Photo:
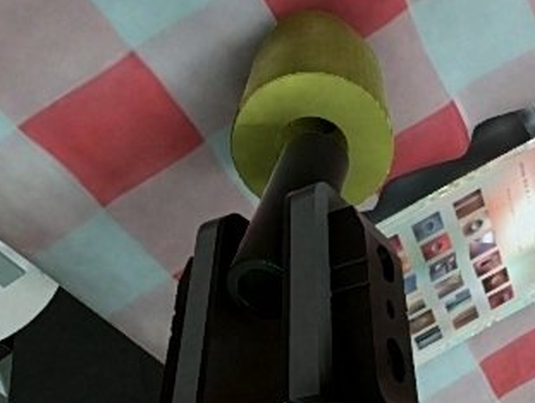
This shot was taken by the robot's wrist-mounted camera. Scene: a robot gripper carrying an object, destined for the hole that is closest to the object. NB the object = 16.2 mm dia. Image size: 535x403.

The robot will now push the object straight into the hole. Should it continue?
Not yet. Tilt the object's tail end 10 degrees right and 3 degrees towards the camera, pivoting on its leading end. Shift the object 1 mm left and 4 mm away from the camera. Then push it straight in.
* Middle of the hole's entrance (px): (311,149)
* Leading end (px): (315,161)
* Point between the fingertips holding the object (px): (286,255)
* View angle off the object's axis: 34 degrees
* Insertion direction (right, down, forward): [0.07, -0.43, 0.90]
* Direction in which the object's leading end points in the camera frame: [0.25, -0.45, 0.86]
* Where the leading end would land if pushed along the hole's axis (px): (317,136)
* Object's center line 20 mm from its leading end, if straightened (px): (312,209)
